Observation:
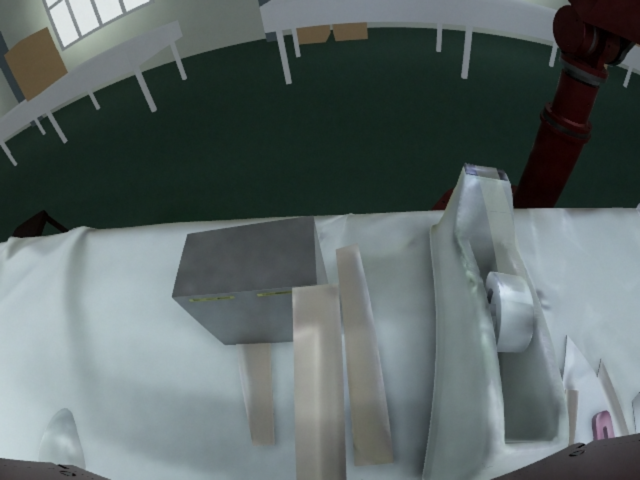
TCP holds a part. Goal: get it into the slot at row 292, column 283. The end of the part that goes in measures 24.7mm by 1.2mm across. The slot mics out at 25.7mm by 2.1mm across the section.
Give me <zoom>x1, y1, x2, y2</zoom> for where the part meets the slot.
<zoom>220, 240, 450, 470</zoom>
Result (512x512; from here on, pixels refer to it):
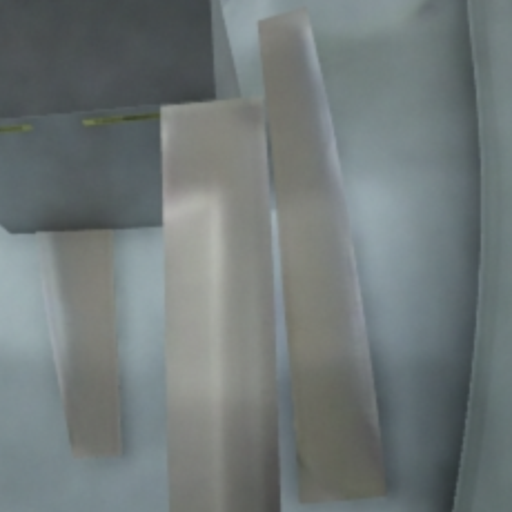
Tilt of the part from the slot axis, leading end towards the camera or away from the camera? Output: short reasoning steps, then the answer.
If it were straight, the part would be seen about 59° from end-on
It's seen about 66° from end-on
Its rear end leans 66 - 59 = 7° away from the camera, so its leading end points towards the camera
=> towards
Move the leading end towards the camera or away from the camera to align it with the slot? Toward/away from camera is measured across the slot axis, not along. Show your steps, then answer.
Leading end at (211, 99), slot at (141, 117)
Gap along the axis ≈ 2.9 mm
Pushed straight in, it lands at (211, 89)
Its miss has a component of 26.8 px towards the camera
Scale that way ≈ 2.01 px/mm
Offset = 26.8 / 2.01 = 13.3 mm
=> away
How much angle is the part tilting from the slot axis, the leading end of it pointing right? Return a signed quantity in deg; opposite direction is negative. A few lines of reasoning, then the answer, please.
Leading end at (211, 99)
50 mm back along its center line: (222, 308)
If it were straight, that would be at (222, 303)
The difference has a component of 1.2 px right
At about 4.74 px/mm, that's 1.2 / 4.74 = 0.3 mm
Its rear end leans asin(0.3 / 50) = 0° that way
=> 0
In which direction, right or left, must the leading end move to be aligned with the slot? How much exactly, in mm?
left, 17.7 mm
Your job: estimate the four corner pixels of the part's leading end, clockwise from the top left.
(160, 101), (262, 95), (262, 97), (161, 103)
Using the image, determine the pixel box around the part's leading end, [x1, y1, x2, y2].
[160, 95, 262, 103]
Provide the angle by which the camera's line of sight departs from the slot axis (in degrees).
61°
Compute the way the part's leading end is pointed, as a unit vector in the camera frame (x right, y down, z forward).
[-0.05, -0.84, 0.54]
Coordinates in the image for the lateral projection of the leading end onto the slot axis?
(141, 127)
